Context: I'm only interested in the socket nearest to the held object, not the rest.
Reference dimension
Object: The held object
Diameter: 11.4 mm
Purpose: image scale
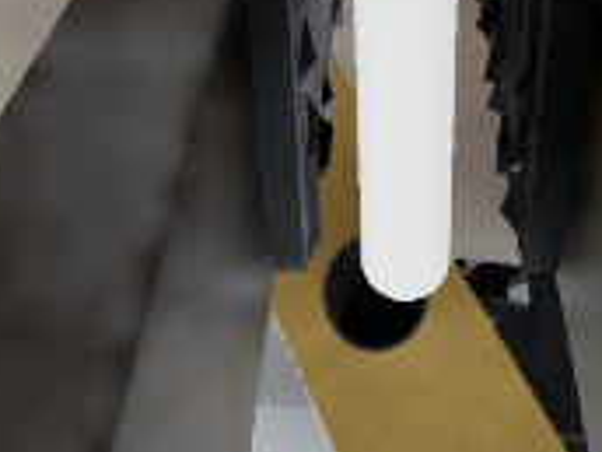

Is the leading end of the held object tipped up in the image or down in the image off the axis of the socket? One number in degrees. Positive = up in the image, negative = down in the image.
-25
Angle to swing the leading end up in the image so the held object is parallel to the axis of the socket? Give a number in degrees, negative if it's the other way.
+25
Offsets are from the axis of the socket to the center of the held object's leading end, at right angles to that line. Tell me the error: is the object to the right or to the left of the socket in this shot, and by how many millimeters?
To the right, 4 millimeters
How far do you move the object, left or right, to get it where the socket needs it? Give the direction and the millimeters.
4 mm left
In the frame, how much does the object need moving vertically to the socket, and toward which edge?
2 mm, toward the bottom edge
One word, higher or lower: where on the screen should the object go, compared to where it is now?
lower
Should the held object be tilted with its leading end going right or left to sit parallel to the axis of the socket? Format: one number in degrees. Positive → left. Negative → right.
-1
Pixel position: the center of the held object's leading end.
(405, 263)
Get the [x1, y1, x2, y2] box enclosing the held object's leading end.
[362, 226, 448, 303]
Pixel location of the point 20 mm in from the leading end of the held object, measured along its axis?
(405, 152)
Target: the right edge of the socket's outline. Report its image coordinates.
(425, 289)
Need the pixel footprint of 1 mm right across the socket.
7.4
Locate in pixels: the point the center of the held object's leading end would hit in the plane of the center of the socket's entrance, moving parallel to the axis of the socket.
(406, 271)
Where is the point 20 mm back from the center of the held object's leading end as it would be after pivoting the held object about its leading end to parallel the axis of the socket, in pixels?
(402, 221)
